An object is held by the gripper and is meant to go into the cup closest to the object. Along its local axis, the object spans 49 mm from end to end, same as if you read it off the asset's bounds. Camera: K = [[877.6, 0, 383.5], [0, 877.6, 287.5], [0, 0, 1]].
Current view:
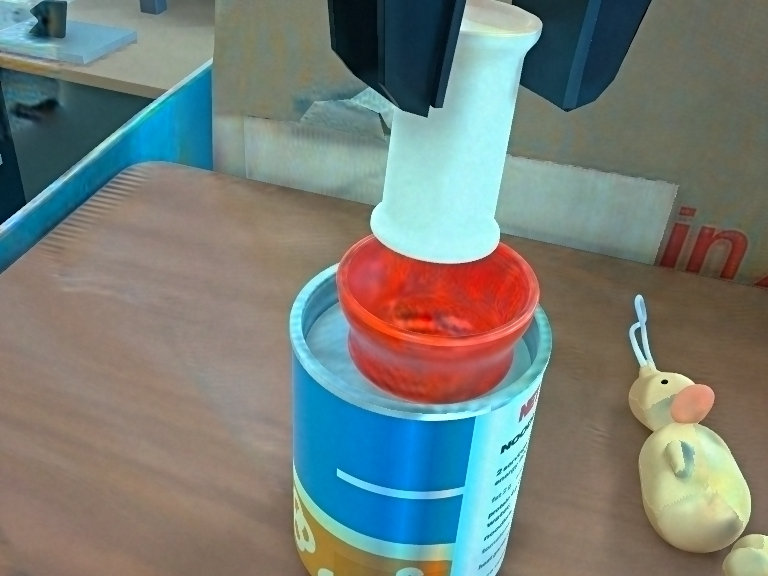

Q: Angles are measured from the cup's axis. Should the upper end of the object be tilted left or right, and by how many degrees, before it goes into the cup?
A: Left, 3 degrees
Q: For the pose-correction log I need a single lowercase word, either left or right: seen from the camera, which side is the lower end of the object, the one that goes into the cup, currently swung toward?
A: left
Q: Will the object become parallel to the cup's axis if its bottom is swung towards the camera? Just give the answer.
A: No
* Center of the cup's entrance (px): (438, 276)
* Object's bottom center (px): (434, 231)
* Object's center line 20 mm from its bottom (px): (447, 149)
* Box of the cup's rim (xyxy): [346, 227, 530, 334]
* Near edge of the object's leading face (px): (430, 263)
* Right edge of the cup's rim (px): (530, 286)
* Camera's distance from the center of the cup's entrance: 20.5 cm
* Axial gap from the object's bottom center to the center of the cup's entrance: 11.9 mm
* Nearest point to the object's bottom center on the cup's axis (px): (443, 233)
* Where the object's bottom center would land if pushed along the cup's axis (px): (429, 274)
